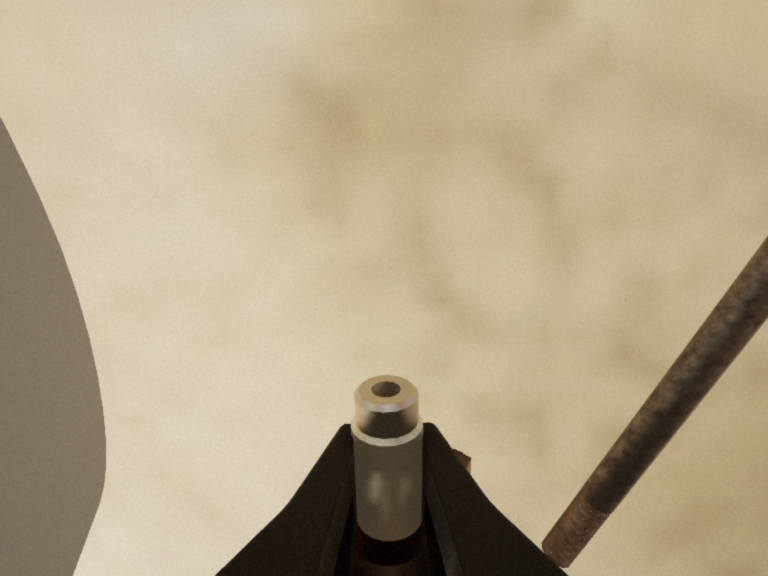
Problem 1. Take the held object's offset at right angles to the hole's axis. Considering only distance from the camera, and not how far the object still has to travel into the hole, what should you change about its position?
Move it closer to the camera
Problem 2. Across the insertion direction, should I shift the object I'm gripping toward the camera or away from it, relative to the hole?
I should shift it toward the camera.
